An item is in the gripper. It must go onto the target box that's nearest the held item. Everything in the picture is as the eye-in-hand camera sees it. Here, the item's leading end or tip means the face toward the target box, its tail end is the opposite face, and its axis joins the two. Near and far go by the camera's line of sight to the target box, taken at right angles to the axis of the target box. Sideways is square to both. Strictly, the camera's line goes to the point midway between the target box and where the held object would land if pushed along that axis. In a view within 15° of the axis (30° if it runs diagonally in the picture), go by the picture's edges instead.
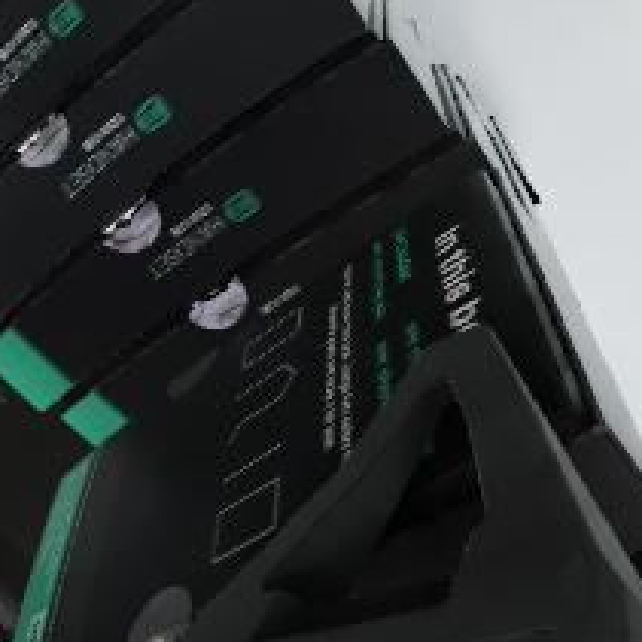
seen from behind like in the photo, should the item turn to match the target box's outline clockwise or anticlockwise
clockwise

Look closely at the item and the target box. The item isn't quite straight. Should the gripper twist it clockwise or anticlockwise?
clockwise

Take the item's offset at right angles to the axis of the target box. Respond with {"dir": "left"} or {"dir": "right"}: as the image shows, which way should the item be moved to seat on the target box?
{"dir": "left"}

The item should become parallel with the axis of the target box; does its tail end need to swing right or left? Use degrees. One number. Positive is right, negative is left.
-1

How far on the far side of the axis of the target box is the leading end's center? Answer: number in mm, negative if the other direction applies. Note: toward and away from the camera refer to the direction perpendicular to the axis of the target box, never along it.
1.7
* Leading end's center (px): (267, 377)
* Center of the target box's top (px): (256, 324)
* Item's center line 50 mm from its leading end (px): (253, 489)
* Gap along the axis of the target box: 25.5 mm
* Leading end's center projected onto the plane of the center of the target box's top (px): (274, 332)
